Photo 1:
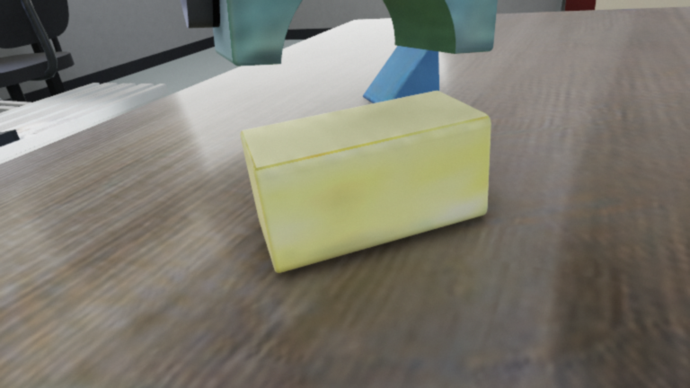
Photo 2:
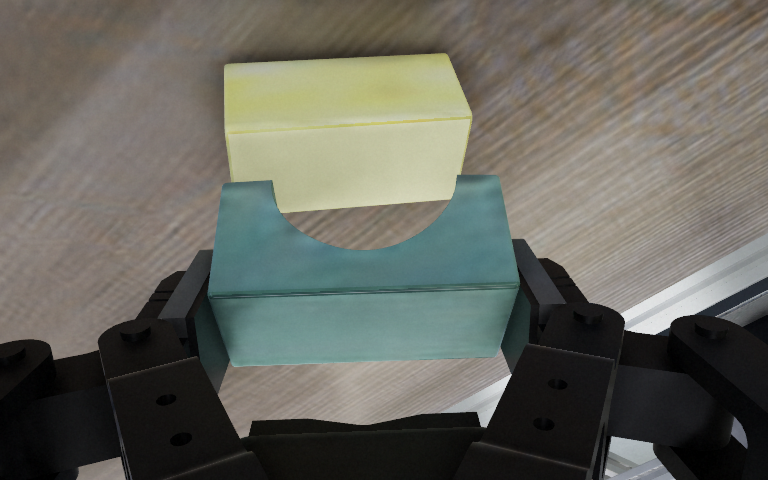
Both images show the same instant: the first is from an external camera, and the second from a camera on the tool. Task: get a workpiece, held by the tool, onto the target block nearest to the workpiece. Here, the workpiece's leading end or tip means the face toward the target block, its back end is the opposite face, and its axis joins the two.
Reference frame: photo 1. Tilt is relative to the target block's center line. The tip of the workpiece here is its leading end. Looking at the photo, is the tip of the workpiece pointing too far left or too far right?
It's pointing too far left.
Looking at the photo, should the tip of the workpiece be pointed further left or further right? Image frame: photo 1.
It should be pointed further right.
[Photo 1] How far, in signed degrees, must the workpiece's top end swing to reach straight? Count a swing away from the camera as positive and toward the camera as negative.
-6°
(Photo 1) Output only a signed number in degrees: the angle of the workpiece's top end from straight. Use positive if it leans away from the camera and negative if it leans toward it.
6
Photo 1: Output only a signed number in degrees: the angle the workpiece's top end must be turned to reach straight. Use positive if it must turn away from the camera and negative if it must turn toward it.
-6
